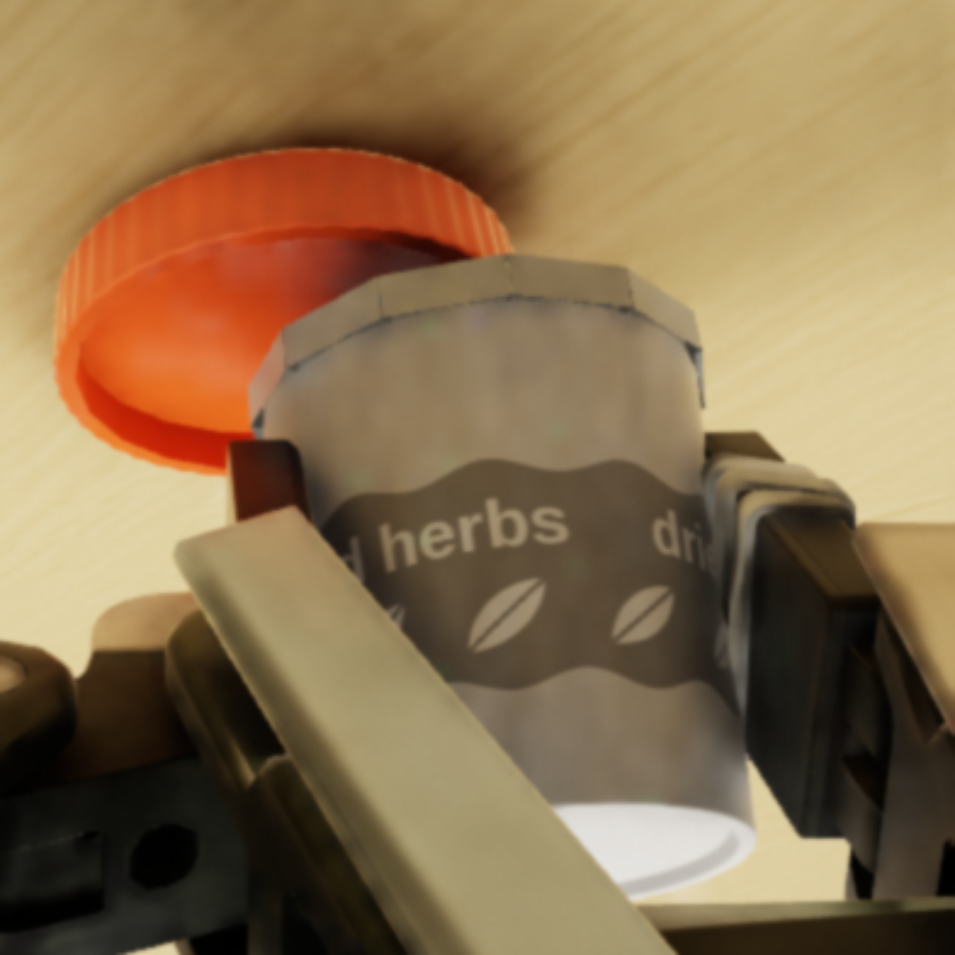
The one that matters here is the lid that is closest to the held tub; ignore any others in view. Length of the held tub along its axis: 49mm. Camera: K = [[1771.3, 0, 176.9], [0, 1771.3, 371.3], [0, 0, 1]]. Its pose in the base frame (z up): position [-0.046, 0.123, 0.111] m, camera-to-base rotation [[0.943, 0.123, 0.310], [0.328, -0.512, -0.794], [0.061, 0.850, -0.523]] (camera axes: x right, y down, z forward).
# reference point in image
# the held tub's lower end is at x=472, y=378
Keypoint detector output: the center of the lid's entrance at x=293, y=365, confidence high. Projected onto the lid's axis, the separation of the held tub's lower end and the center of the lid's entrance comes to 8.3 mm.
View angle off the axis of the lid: 59°
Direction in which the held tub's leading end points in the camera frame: [-0.04, -0.86, 0.50]
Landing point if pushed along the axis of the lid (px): x=460, y=310
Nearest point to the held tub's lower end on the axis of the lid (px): x=300, y=431
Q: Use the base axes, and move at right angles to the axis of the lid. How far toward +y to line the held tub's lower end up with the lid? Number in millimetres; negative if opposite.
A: -14.2
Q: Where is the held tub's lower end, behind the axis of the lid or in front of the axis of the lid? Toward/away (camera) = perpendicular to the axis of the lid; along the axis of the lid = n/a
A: In front
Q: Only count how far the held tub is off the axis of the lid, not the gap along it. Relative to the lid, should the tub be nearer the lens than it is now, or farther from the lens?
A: Farther
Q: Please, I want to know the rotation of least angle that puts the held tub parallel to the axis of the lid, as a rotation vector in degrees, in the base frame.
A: [-2, 1, 0]
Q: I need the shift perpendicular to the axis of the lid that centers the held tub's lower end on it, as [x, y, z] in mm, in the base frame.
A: [-13.0, -14.2, 0.0]
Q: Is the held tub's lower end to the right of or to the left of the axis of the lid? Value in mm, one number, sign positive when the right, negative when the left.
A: 18.2
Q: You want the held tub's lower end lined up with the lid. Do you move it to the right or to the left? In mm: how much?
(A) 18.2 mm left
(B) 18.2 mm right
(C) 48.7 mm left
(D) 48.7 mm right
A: A
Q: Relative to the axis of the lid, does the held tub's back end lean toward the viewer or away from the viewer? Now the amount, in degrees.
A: Away, 1°
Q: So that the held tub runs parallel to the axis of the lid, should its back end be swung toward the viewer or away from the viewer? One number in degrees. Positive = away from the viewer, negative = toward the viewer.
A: -1
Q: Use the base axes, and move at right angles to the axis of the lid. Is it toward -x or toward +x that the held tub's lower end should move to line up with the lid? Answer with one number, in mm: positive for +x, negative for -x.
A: -13.0
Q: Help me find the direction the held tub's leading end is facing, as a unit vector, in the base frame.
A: [0.01, 0.03, -1.00]
